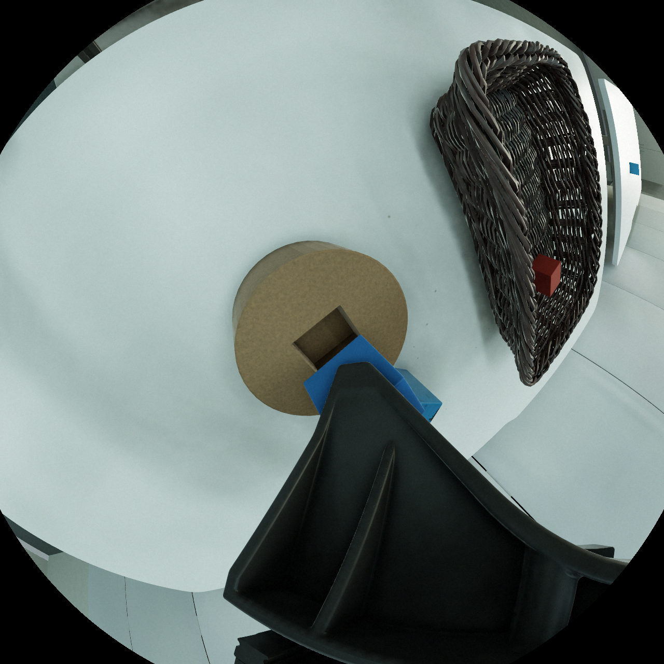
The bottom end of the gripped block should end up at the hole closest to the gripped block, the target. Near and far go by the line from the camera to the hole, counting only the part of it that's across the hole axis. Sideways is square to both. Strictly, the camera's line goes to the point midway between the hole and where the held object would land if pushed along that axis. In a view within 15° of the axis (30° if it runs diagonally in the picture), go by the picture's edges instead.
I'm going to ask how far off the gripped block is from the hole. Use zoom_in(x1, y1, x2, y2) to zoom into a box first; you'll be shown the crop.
zoom_in(260, 290, 430, 460)
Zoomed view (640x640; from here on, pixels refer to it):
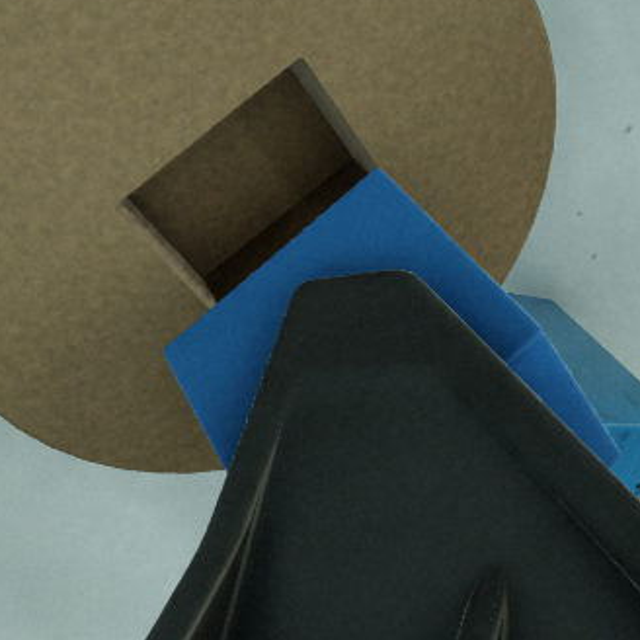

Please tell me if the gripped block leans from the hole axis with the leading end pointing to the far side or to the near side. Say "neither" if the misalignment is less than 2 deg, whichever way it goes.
Near side

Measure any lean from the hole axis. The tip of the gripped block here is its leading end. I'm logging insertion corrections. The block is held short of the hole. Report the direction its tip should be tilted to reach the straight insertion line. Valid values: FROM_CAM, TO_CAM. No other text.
FROM_CAM

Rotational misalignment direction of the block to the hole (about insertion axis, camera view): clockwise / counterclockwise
counterclockwise

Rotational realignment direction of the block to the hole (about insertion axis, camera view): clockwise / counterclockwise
clockwise

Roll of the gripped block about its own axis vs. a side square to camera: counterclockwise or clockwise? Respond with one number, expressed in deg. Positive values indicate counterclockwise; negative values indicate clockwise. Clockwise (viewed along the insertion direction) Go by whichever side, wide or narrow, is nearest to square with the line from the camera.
5

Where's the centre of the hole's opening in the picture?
(268, 207)

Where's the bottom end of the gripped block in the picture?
(333, 325)

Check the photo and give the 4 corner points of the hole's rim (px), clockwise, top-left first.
(112, 207), (301, 55), (405, 207), (239, 340)

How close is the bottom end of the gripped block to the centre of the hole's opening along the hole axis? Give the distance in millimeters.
26.5 mm

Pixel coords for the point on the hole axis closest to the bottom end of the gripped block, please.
(355, 316)

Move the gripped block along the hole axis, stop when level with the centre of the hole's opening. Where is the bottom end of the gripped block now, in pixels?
(249, 215)

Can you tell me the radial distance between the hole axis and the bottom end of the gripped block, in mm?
2.8 mm
